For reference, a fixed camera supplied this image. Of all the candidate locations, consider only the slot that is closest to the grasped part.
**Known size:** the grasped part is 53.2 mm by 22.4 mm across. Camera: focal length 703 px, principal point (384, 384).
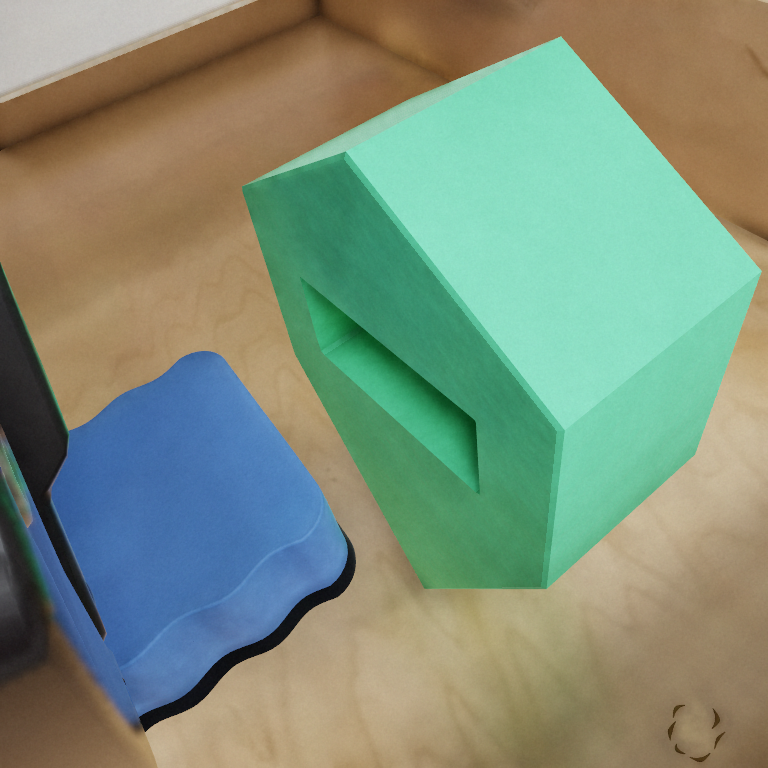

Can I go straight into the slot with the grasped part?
Not yet. Tilt the grasped part's tail end 8 degrees towards the camera, pivoting on its leading end. Then guide it straight in.

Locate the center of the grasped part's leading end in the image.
(288, 447)

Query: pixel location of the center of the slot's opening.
(385, 380)

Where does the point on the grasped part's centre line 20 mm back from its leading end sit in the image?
(199, 508)

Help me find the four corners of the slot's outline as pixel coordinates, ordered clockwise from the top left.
(299, 275), (476, 421), (479, 496), (320, 351)

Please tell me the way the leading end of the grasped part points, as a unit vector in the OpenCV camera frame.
[0.81, -0.55, 0.21]

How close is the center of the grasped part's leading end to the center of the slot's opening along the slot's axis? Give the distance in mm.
24 mm

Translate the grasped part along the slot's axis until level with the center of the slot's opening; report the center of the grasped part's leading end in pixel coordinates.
(385, 380)

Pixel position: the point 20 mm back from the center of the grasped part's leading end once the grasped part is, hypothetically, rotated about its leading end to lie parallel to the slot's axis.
(199, 509)

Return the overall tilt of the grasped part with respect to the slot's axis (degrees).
8
